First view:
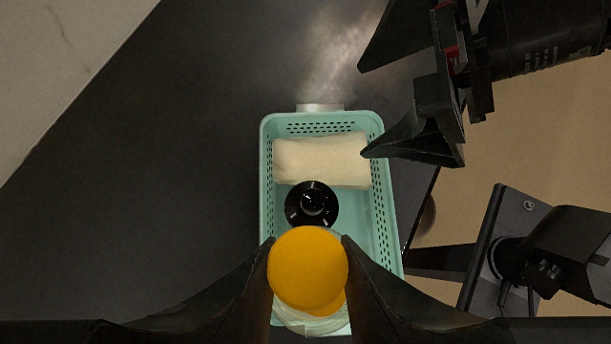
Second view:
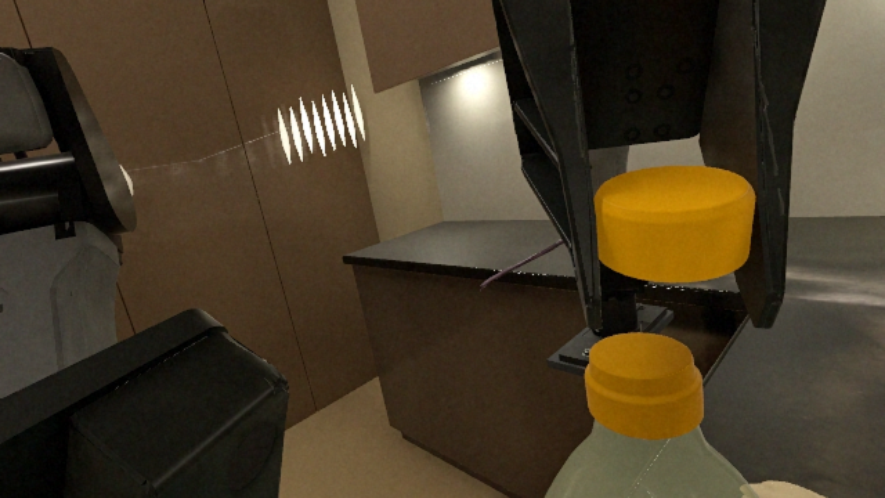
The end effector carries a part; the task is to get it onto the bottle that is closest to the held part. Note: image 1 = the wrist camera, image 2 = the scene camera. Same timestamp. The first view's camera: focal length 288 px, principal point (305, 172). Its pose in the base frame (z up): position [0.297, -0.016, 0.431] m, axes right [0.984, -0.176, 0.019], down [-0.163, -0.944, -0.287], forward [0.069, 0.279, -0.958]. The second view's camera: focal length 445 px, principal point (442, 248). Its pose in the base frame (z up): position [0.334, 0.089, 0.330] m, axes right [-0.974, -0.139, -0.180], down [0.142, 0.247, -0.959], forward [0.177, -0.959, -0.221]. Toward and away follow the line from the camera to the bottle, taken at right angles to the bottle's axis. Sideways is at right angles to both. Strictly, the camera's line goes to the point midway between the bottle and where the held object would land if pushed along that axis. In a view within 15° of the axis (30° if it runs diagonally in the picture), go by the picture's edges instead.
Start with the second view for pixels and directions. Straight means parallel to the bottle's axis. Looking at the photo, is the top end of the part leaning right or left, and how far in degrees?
Right, 4°

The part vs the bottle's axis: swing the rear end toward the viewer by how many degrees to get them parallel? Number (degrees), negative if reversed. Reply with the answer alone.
-11

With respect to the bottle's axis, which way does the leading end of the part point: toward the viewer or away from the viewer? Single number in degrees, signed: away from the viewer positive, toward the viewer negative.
+11

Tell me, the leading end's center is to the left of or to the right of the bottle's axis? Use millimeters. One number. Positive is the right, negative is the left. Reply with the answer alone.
+8.9

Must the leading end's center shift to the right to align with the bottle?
No

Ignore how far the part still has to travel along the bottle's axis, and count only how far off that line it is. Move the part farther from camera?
Yes

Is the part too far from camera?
No

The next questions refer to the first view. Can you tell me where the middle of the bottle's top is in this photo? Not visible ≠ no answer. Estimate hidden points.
(321, 288)

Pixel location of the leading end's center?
(308, 270)

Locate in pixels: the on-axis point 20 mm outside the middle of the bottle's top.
(324, 292)

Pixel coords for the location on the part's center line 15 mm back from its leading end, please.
(307, 264)

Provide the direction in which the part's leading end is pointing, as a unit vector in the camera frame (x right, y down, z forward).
[0.03, 0.47, 0.88]

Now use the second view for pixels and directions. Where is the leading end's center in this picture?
(667, 248)

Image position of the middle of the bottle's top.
(638, 352)

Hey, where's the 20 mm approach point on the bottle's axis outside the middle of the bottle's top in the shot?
(632, 287)

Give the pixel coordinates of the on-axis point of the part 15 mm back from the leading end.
(668, 189)

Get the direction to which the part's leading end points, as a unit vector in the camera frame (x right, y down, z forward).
[0.19, 0.89, 0.41]

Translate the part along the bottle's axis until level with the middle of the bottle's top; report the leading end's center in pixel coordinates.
(676, 371)

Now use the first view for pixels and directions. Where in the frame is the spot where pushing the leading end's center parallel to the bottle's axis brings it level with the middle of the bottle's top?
(306, 268)
